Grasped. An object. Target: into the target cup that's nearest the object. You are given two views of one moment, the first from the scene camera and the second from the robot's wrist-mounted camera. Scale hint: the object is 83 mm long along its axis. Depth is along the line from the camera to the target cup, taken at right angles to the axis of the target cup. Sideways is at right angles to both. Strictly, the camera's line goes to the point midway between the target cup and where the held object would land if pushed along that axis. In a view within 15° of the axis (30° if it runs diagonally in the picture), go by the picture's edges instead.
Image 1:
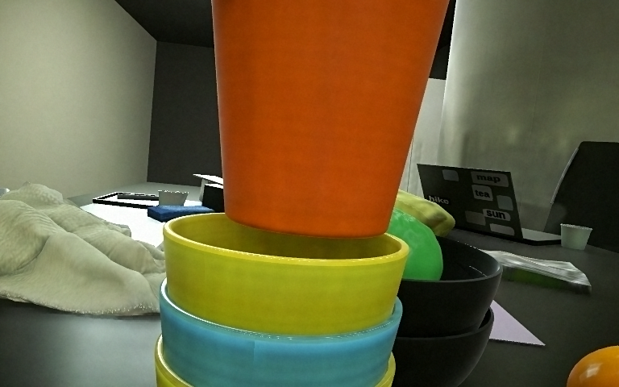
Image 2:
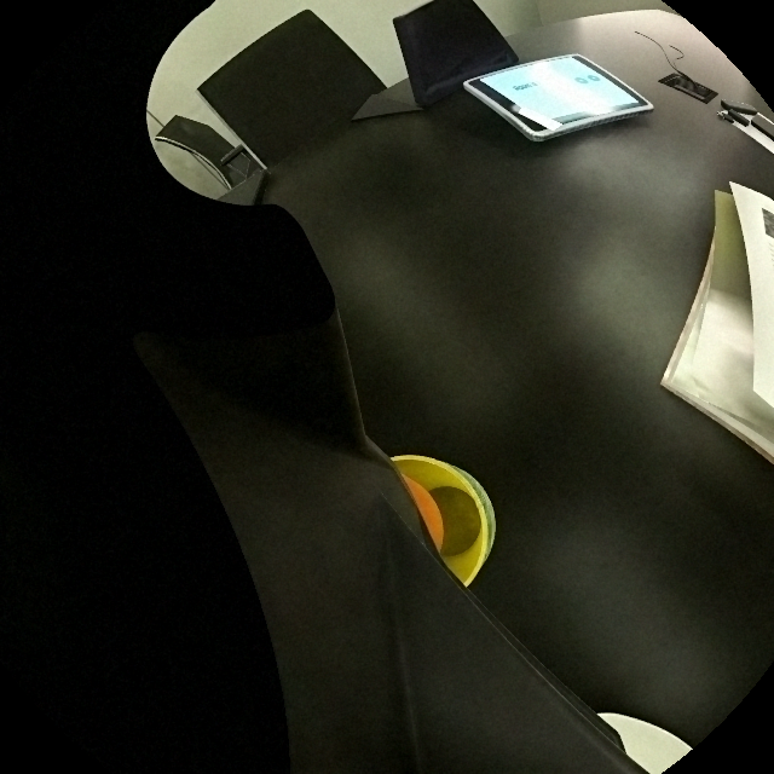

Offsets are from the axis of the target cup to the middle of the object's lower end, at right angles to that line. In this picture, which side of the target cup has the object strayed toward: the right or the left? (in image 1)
It has strayed toward the right.
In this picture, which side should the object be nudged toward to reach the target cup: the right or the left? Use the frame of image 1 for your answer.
It should be nudged toward the left.
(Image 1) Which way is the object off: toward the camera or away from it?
Away from the camera, 6 mm.
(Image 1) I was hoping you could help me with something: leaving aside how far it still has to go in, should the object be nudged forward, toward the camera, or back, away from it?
forward
